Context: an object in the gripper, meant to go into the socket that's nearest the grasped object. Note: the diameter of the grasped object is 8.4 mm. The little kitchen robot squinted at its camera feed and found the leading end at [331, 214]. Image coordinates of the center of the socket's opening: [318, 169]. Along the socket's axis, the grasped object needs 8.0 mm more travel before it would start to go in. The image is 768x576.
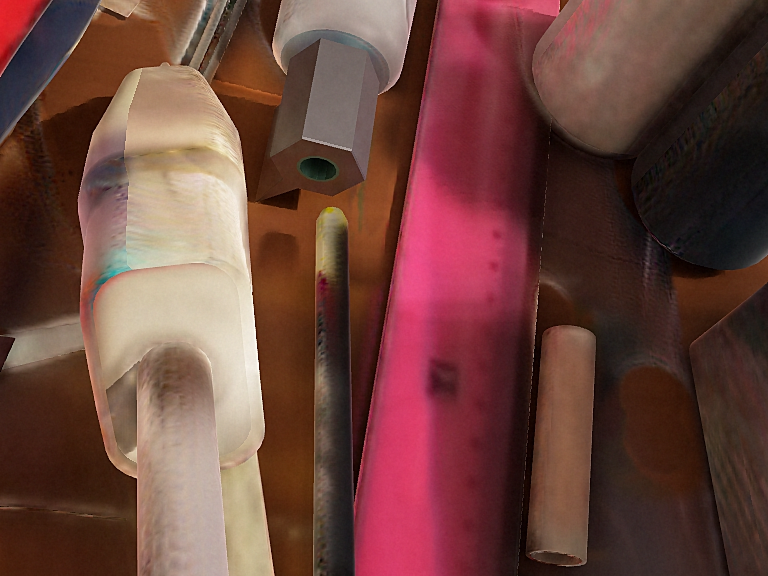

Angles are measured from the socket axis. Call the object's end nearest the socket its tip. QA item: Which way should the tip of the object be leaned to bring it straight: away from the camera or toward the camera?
The tip should be leaned 10° toward the camera.

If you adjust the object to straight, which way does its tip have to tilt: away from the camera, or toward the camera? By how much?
Toward the camera, 10 degrees

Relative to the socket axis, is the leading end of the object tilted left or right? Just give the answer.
Left

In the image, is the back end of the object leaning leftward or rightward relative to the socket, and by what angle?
Rightward, 7°

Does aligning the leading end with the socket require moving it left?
Yes

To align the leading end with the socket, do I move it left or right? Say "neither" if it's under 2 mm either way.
Left

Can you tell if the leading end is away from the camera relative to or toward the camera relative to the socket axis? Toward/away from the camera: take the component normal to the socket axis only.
Away

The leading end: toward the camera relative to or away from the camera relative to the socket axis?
Away

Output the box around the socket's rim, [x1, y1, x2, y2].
[299, 157, 336, 179]

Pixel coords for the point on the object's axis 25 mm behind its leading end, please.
[332, 291]

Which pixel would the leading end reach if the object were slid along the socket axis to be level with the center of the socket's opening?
[336, 189]

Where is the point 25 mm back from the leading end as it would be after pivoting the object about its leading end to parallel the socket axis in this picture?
[318, 299]
